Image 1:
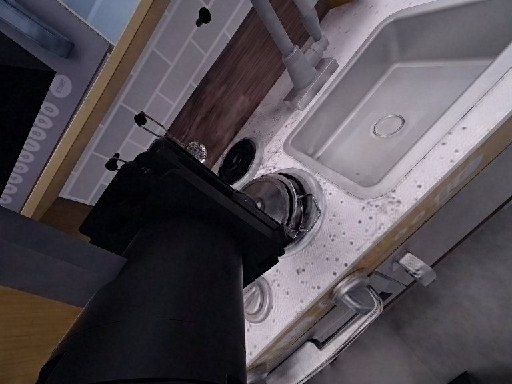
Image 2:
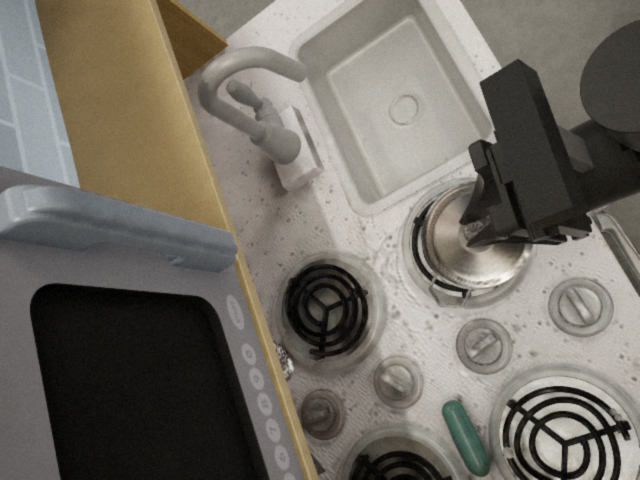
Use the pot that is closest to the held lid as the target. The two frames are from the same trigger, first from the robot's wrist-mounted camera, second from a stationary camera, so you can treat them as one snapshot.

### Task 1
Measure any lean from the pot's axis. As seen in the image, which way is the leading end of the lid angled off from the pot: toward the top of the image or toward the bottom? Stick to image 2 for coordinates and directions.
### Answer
bottom
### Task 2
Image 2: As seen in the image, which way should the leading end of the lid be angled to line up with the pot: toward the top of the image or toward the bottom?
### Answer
top
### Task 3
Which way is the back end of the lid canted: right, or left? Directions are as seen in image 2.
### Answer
It's canted right.
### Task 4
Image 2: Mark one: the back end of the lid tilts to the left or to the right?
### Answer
right
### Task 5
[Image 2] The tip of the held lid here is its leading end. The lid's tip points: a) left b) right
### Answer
a
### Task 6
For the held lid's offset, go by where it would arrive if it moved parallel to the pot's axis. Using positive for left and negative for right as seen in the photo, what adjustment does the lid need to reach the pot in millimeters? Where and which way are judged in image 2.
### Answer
+3.8 mm
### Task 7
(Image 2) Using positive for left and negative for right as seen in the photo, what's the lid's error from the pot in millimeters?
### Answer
-3.8 mm
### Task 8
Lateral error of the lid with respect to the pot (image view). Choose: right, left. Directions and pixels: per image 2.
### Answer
Right
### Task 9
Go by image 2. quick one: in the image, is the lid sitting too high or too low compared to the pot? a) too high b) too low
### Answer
b
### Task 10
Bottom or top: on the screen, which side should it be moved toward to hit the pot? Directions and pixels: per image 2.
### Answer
top
